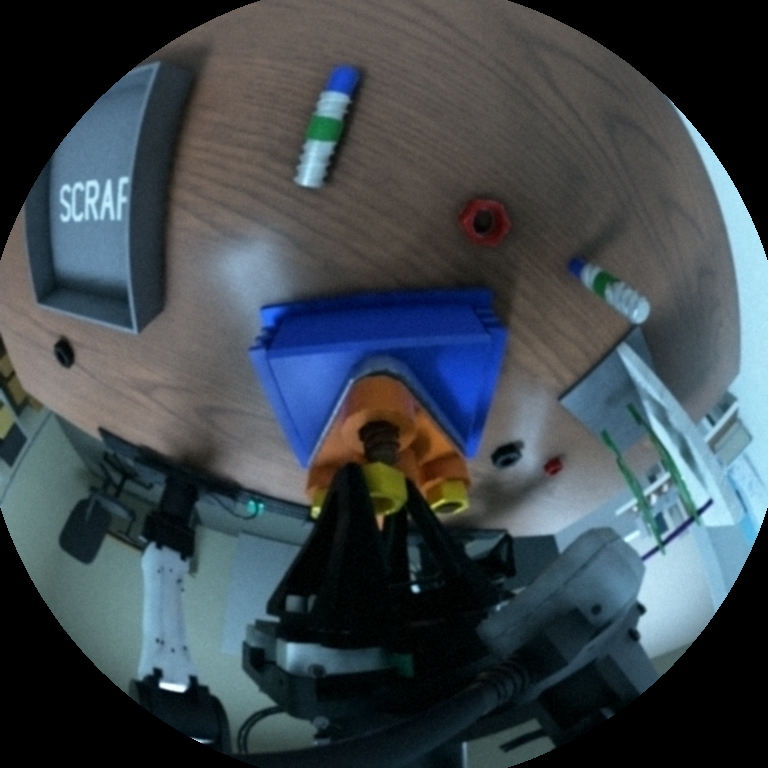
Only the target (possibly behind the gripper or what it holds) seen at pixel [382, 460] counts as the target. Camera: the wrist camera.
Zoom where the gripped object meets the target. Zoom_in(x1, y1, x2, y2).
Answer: zoom_in(320, 410, 420, 510)
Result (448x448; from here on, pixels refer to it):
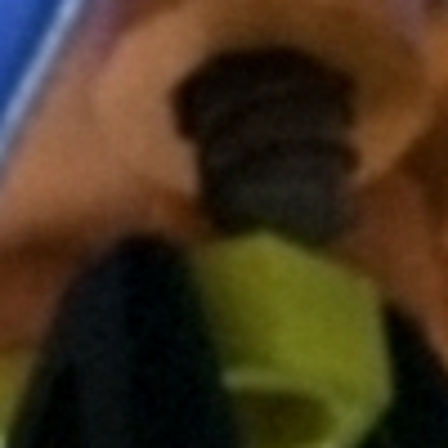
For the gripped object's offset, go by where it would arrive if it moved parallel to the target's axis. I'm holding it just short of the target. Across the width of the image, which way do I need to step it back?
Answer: To the right.
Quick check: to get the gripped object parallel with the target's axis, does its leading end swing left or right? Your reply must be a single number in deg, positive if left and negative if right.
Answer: -3
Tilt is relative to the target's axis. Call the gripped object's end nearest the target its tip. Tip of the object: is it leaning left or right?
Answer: Left.
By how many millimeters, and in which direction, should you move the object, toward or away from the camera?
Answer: 6.1 mm toward the camera
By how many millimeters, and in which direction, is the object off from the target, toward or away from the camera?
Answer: 6.1 mm away from the camera
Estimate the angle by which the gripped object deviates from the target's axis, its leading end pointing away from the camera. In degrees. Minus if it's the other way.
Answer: -1
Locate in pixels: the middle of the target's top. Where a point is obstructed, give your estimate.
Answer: (279, 224)
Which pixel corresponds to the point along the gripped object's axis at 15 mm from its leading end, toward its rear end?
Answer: (239, 423)
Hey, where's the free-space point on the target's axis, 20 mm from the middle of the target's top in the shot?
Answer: (284, 376)
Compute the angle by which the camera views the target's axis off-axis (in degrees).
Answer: 57°
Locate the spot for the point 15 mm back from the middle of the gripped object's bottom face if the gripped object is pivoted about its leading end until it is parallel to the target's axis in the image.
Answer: (233, 422)
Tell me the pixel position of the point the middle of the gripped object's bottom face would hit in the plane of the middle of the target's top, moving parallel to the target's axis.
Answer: (231, 253)
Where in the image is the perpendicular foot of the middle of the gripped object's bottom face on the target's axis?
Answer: (281, 279)
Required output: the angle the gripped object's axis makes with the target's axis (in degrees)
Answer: 3°
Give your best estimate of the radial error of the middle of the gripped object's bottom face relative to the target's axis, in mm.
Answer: 8.3 mm
